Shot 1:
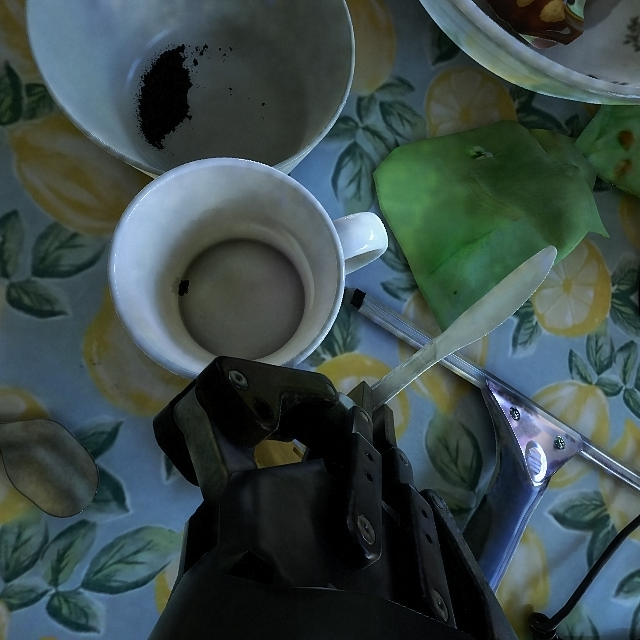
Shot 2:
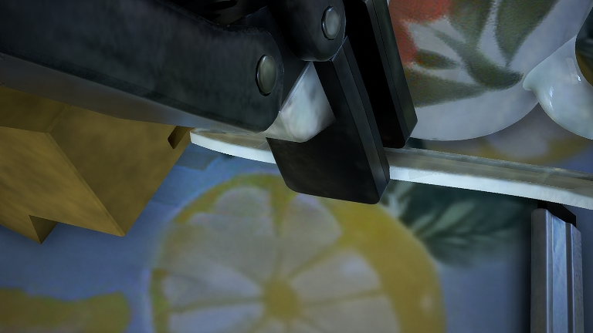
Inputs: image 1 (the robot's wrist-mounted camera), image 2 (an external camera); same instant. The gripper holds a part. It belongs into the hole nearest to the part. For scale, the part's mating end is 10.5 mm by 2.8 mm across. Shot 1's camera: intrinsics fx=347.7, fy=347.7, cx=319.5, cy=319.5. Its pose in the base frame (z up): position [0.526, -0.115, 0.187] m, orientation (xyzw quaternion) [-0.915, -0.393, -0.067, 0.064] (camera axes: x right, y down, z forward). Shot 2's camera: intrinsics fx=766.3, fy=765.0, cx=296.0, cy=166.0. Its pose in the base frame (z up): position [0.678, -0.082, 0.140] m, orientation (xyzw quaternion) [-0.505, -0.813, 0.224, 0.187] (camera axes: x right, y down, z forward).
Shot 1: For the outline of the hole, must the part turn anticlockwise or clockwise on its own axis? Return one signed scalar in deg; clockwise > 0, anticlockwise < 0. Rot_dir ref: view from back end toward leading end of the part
-25

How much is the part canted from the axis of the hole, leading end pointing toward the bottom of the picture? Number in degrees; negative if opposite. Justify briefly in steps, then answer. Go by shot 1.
Leading end at (304, 452)
50 mm back along its center line: (373, 398)
If it were straight, that would be at (373, 398)
The difference has a component of 0.6 px toward the bottom of the picture
At about 2.02 px/mm, that's 0.6 / 2.02 = 0.3 mm
Its back end leans asin(0.3 / 50) = 0° that way
=> 0

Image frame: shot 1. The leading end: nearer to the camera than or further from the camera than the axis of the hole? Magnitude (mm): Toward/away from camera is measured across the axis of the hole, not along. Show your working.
Shot 1: leading end at (304, 452), hole at (300, 455)
Shot 2: leading end at (192, 134), hole at (182, 127)
Let g be the gap along the axis, d the offset away from shot 1's camera, and s the offset downward in shot 1
s ≈ -0.2 mm
In shot 1 it looks 2.9 mm out along the axis: 0.86 g + 0.51 d = 2.9
In shot 2 it looks 1.5 mm across the axis (down is positive): 0.87 d + 0.5 s = 1.5
Solving: g = 2.3 mm, d = 1.8 mm
=> 1.8 mm further

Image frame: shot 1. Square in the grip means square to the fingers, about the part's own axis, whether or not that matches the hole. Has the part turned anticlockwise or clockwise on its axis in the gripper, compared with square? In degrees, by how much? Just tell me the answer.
25° clockwise
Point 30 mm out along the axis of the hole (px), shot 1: (340, 424)
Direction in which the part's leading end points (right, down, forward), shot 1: [-0.72, 0.64, 0.25]
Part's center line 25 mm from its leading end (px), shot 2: (281, 147)
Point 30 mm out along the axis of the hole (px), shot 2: (291, 141)
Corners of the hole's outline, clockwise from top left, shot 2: (191, 104), (197, 115), (173, 150), (166, 139)
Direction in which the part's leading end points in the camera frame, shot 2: [-0.85, -0.13, 0.51]
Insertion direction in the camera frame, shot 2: [-0.86, -0.13, 0.50]
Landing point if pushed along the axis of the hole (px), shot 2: (184, 133)
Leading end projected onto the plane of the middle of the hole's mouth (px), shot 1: (301, 454)
